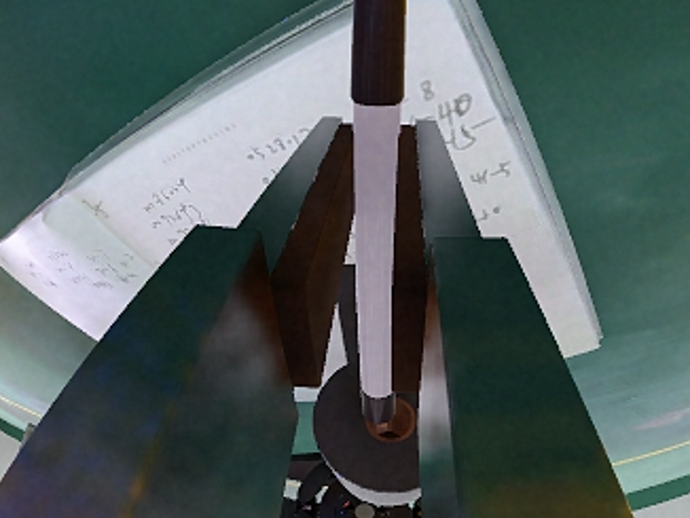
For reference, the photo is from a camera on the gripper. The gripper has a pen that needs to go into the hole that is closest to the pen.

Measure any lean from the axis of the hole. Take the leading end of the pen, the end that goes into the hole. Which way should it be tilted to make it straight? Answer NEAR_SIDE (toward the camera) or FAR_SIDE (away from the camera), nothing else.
FAR_SIDE
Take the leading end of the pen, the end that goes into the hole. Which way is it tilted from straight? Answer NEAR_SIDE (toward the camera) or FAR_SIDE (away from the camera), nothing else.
NEAR_SIDE
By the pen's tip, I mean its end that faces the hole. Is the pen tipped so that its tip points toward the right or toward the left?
Its tip points toward the right.
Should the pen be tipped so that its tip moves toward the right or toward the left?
Its tip should move toward the left.
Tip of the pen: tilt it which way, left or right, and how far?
1.7° to the left
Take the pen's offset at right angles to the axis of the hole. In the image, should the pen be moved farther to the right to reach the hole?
Yes
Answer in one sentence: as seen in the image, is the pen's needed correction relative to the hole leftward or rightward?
Its needed correction is rightward.
